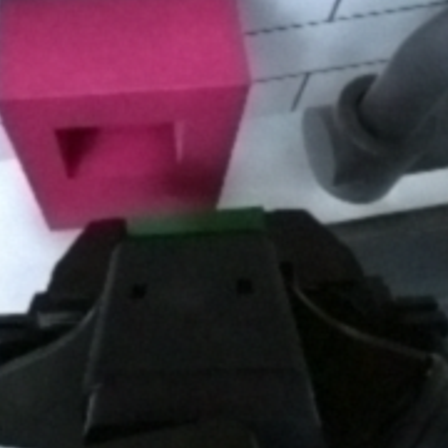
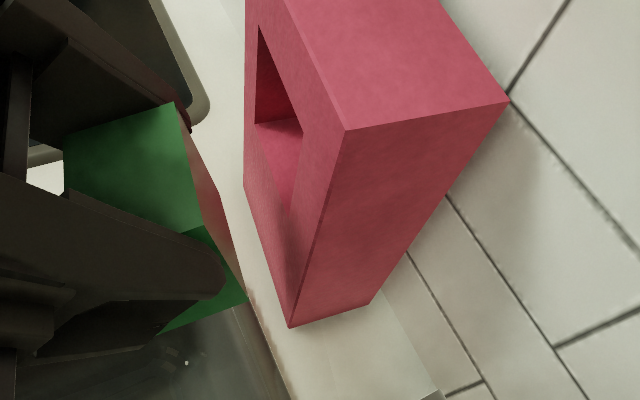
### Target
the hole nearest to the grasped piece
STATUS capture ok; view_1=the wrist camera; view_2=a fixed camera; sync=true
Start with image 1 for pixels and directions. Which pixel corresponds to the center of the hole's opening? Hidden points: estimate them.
(121, 152)

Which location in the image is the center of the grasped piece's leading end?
(195, 217)

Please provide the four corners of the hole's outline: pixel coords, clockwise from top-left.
(53, 129), (184, 120), (179, 172), (68, 178)

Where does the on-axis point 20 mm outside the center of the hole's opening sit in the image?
(125, 215)

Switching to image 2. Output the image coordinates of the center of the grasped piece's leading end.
(213, 206)

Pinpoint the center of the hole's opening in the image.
(274, 127)

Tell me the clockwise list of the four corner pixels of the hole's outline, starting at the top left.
(258, 24), (303, 132), (288, 219), (254, 124)

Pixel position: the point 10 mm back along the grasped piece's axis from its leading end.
(173, 219)

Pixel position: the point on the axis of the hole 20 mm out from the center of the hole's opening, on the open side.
(201, 140)

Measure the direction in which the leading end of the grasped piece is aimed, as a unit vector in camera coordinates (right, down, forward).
[0.94, -0.33, 0.11]

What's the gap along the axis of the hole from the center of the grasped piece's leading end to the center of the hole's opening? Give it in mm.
22 mm

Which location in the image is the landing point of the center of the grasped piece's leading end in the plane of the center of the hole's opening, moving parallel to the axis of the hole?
(296, 188)

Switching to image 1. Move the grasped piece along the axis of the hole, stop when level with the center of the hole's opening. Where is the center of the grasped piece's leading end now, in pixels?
(187, 148)

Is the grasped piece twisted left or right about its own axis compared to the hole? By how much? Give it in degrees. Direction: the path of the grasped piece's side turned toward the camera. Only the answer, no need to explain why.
left, 6 degrees

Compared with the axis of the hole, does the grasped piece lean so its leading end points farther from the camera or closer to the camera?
closer

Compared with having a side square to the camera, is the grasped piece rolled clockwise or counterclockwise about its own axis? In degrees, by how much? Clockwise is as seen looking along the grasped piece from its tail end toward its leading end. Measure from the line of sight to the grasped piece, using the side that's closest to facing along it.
counterclockwise, 1 degree

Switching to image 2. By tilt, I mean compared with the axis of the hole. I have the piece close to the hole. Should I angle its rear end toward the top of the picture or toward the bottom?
Top
